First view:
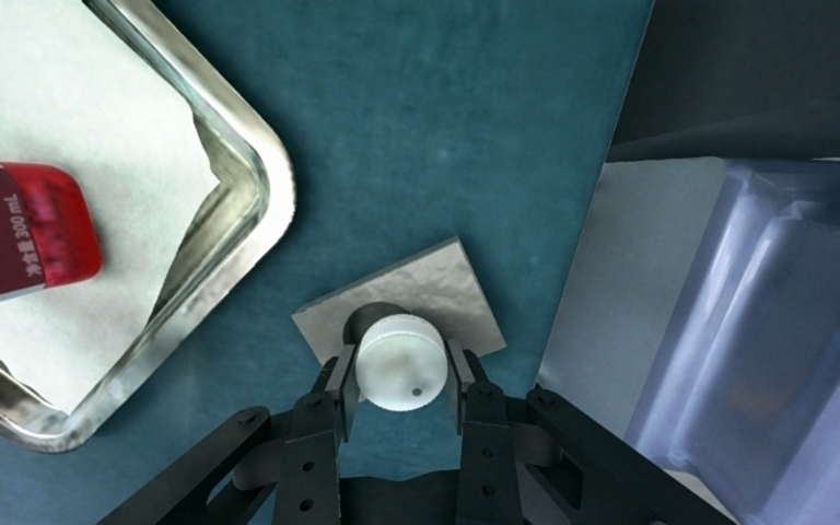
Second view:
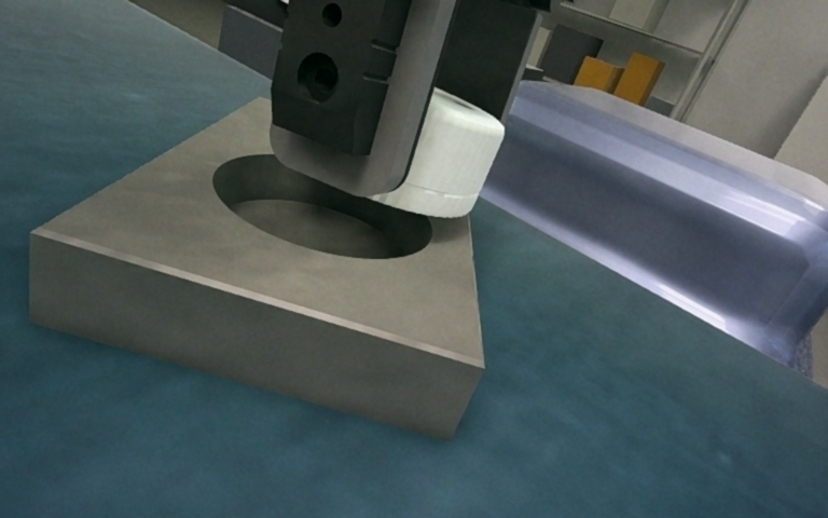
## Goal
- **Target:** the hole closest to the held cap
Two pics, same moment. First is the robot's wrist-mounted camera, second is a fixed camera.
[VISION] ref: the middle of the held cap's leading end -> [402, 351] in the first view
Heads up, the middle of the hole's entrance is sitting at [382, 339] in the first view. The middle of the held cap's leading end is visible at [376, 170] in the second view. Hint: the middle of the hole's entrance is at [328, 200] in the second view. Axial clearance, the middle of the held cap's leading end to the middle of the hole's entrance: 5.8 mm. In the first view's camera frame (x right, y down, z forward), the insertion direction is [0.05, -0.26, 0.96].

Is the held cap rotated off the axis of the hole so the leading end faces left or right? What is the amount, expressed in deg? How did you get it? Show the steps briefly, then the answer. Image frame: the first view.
Leading end at [402, 351]
10 mm back along its center line: [402, 363]
If it were straight, that would be at [399, 363]
The difference has a component of 2.2 px right
At about 2.18 px/mm, that's 2.2 / 2.18 = 1.0 mm
Its tail end leans asin(1.0 / 10) = 6° that way, so its leading end points left
So: Left, 6°
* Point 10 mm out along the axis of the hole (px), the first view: [379, 350]
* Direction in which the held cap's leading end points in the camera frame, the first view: [-0.05, -0.28, 0.96]
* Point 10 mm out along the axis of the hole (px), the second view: [341, 151]
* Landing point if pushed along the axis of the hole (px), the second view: [368, 196]
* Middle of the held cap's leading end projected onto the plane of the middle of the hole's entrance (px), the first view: [403, 344]

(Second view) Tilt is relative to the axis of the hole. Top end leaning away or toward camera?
away

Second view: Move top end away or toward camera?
toward
